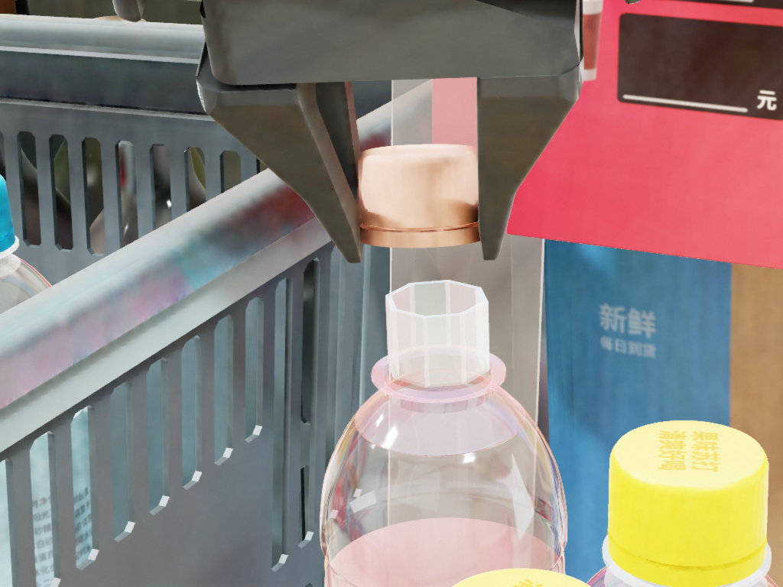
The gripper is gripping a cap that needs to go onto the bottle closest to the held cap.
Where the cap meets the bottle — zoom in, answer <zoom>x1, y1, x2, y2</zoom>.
<zoom>320, 70, 610, 360</zoom>
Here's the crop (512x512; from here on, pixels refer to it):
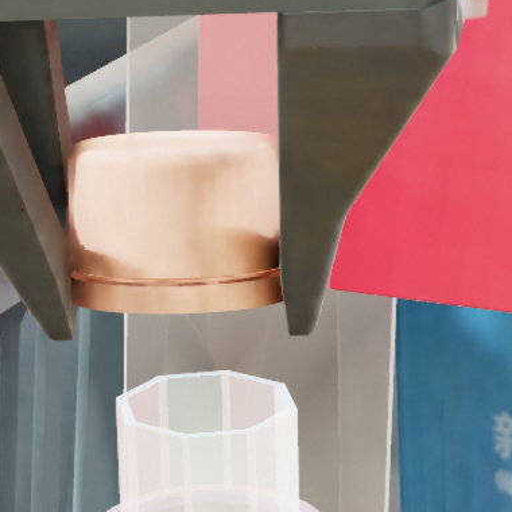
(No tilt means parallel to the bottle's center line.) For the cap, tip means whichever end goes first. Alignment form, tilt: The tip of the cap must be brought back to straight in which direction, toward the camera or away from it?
The tip must be brought back 11.2° away from the camera.
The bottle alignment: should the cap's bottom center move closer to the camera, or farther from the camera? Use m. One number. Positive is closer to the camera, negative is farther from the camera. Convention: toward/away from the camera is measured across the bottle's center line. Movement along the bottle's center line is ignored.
0.007
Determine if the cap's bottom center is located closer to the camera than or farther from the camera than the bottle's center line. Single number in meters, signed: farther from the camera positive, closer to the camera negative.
0.007
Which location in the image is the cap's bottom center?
(181, 296)
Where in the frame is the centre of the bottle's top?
(205, 403)
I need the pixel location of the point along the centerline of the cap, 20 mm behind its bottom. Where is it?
(177, 144)
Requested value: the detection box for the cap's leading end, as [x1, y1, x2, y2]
[69, 279, 294, 313]
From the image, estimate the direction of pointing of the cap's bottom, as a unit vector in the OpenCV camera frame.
[0.03, 0.98, 0.18]
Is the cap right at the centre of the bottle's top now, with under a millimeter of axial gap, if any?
No
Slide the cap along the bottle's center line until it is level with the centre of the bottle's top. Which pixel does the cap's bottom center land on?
(184, 385)
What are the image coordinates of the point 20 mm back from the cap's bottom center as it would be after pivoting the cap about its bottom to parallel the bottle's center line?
(177, 150)
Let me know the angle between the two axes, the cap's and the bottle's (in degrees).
11.2 deg
